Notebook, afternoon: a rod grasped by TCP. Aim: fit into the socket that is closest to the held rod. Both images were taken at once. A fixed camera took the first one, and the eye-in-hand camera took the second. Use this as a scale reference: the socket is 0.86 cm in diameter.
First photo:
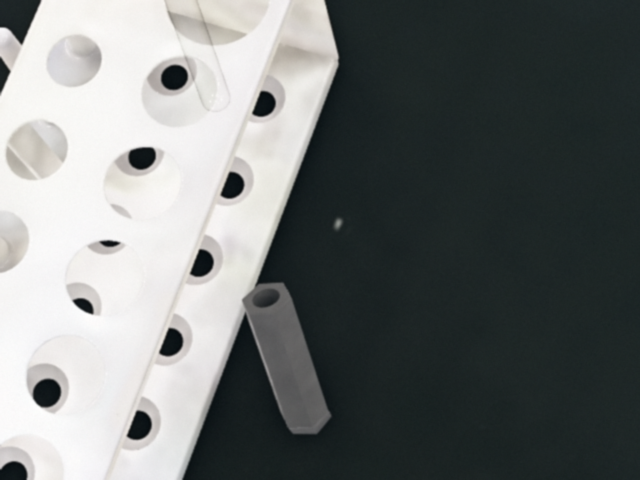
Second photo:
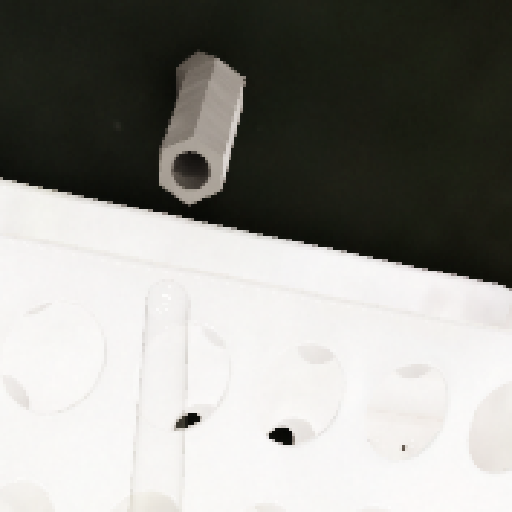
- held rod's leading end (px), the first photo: (218, 107)
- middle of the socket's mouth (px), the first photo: (266, 298)
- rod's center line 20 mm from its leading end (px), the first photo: (197, 47)
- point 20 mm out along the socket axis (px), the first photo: (248, 246)
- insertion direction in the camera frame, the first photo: [0.23, 0.77, 0.59]
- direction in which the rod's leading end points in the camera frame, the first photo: [0.23, 0.70, 0.67]
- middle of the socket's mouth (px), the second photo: (190, 170)
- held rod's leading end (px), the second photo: (167, 294)
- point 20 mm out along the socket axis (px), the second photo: (179, 209)
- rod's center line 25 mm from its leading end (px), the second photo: (164, 360)
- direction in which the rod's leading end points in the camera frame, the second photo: [0.01, -0.58, 0.81]
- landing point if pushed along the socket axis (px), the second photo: (210, 143)
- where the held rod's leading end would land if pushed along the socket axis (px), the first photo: (284, 305)
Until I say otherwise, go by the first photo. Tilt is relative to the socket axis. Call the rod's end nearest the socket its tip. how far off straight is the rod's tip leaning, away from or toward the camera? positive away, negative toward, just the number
+5.8°
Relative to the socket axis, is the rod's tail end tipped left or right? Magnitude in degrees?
1.2 deg left
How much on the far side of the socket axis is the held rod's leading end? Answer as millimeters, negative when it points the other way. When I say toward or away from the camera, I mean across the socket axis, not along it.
-6.0
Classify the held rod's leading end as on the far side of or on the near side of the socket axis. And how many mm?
6.0 mm to the near side
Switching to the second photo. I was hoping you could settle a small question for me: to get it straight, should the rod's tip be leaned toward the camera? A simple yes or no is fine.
Yes
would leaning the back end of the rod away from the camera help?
yes
